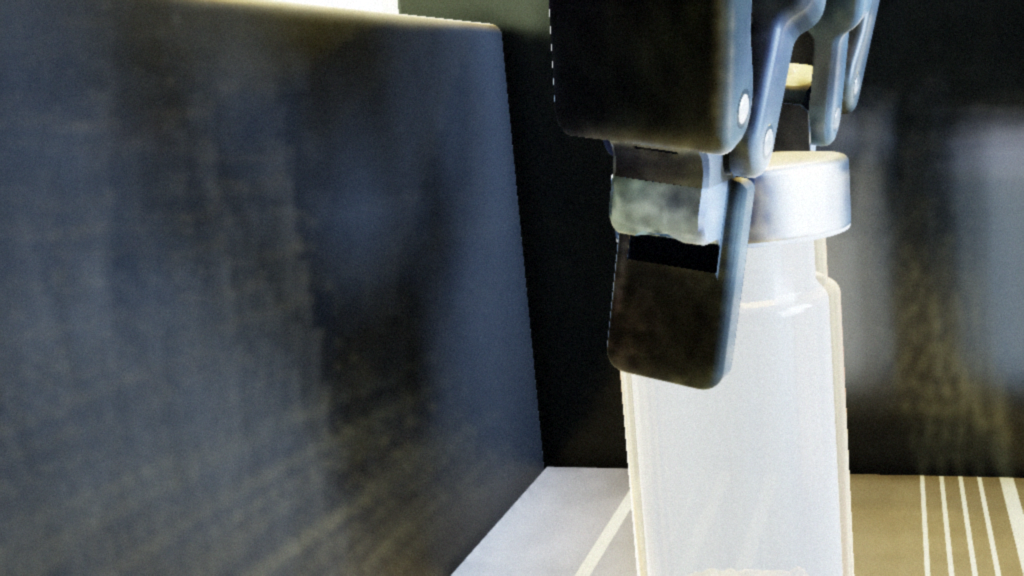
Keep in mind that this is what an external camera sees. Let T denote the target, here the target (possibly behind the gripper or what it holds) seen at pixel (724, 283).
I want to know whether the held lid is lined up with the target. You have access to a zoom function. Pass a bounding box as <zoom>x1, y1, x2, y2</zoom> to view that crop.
<zoom>490, 60, 910, 480</zoom>
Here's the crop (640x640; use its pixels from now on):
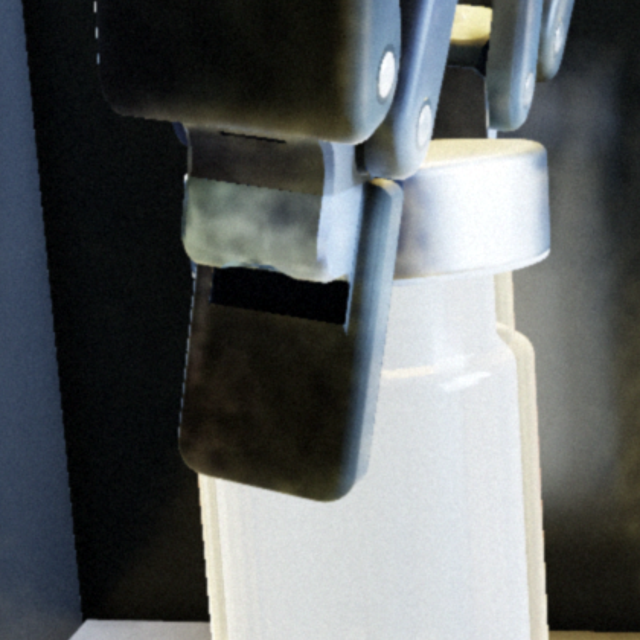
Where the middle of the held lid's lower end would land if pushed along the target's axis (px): (372, 342)
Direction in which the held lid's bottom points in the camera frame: [0.09, 0.98, 0.17]
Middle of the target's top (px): (357, 341)
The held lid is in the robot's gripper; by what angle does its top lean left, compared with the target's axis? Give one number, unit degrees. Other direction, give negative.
0
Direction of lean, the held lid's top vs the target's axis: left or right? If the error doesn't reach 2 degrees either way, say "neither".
neither
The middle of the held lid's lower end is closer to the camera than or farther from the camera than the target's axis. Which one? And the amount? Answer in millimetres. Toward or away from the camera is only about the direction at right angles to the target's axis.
Closer, 1.2 mm
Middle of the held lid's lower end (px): (366, 263)
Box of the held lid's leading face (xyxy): [191, 238, 549, 291]
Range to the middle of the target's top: 21.4 cm
